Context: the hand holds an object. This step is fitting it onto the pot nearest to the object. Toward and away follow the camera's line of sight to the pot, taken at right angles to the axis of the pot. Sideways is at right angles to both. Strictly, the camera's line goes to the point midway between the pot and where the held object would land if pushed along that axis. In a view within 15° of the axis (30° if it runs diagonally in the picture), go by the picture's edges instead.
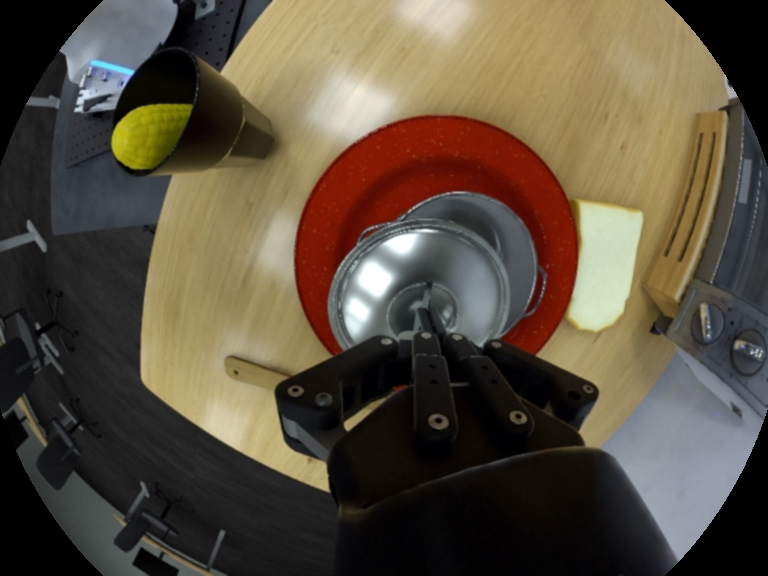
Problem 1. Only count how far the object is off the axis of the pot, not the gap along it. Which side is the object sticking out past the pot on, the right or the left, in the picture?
left

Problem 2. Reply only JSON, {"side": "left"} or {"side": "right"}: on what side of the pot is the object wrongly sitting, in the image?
{"side": "left"}

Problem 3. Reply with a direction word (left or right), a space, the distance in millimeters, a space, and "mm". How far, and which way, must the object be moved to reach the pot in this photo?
right 33.8 mm

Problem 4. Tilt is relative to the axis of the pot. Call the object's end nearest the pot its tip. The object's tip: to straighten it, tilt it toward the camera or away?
Away, by 5.8°.

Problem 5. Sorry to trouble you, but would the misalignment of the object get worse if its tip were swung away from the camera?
No
